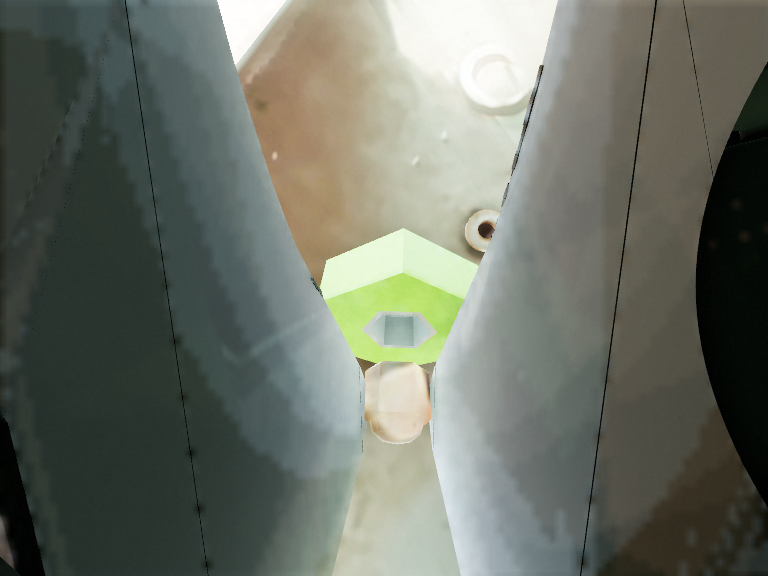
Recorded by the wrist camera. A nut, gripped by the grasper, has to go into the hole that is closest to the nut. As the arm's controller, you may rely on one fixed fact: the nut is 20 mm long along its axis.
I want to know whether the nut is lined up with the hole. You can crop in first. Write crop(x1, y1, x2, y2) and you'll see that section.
crop(330, 280, 510, 460)
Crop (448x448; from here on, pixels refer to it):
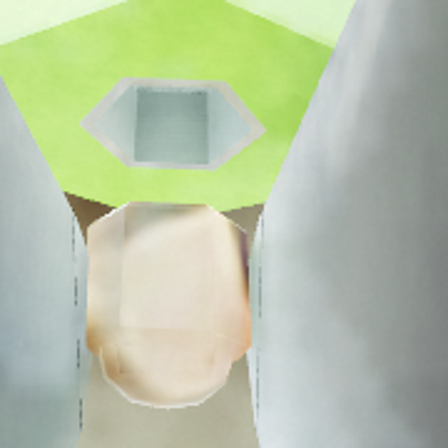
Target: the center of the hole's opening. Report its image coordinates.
(172, 127)
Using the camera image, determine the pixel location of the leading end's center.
(167, 221)
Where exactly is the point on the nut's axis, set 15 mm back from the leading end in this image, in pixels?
(165, 353)
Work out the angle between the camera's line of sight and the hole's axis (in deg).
58
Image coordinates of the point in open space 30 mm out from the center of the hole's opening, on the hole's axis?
(166, 361)
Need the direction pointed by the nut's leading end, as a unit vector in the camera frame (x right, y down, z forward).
[0.04, -0.85, 0.53]
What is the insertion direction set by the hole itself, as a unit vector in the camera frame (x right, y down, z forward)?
[0.05, -0.76, 0.65]
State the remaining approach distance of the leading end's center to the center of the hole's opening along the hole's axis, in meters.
0.0137 m
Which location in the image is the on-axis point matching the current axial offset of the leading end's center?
(170, 222)
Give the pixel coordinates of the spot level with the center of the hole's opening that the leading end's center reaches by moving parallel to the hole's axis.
(170, 126)
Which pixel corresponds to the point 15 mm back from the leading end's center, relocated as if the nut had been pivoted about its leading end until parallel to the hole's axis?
(164, 348)
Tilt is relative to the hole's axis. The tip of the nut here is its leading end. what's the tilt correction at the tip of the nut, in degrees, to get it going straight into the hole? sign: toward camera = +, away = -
-8°
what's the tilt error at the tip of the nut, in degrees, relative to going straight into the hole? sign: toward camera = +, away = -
+8°
